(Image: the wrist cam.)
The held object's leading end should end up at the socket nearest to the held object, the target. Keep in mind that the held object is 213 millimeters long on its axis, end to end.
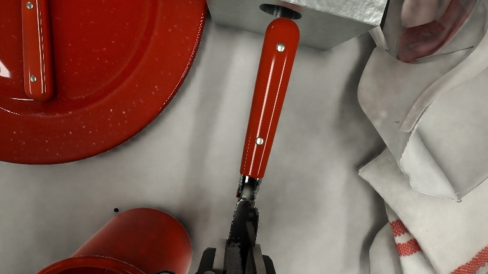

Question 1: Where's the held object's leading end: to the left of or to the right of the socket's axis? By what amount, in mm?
Right, 3.8 mm
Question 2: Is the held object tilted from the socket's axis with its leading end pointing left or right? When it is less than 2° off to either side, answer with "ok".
ok
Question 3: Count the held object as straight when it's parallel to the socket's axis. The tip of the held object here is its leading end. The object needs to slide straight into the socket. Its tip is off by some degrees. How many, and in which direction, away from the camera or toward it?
4 degrees, away from the camera.
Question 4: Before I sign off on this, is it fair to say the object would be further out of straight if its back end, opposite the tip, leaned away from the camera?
No
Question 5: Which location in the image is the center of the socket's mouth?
(280, 12)
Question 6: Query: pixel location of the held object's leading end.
(286, 18)
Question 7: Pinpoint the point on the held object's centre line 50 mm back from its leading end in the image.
(265, 110)
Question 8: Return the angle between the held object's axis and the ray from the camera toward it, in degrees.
68°
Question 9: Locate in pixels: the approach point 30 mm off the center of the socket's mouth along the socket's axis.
(266, 68)
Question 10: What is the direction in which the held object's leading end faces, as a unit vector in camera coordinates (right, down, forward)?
[0.21, -0.97, -0.10]
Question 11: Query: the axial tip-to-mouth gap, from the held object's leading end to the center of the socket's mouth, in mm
2.5 mm
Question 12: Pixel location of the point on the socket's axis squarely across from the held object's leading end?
(279, 16)
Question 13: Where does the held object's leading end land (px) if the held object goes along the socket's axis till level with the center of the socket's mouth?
(287, 13)
